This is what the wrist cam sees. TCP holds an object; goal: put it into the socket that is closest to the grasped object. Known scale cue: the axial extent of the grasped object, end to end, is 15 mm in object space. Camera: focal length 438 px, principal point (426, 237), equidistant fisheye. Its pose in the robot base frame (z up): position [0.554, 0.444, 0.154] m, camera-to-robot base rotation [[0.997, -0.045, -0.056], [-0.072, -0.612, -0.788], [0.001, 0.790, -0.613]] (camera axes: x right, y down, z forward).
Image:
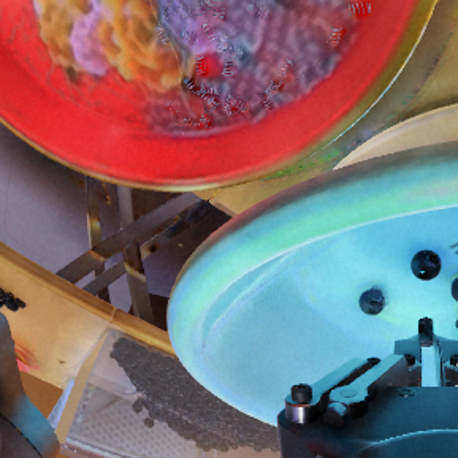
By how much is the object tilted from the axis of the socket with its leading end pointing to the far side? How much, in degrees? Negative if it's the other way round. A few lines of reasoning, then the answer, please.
If it were straight, the object would be seen about 63° from end-on
It's seen about 63° from end-on
Its tail end leans 63 - 63 = 0°
So: 0
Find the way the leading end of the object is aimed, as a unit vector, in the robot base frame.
[-0.01, 0.01, -1.00]
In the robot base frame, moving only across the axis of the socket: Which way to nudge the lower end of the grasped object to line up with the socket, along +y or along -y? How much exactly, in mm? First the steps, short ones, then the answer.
Move right ≈ 0.3 mm, along [1.00, -0.07, 0.00]
Move to the far side ≈ -1.7 mm, along [-0.07, -1.00, 0.00]
y: 0.3 × -0.07 + -1.7 × -1.0 = 1.7 mm
So: 1.7 mm +y
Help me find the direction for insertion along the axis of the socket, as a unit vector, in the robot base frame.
[0.00, 0.00, -1.00]
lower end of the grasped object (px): (425, 317)
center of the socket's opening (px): (426, 275)
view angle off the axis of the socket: 57°
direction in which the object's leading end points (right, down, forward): [-0.02, -0.80, 0.60]
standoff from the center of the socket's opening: 26.0 mm
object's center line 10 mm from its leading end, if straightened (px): (425, 334)
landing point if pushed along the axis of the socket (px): (425, 276)
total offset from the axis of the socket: 1.7 mm
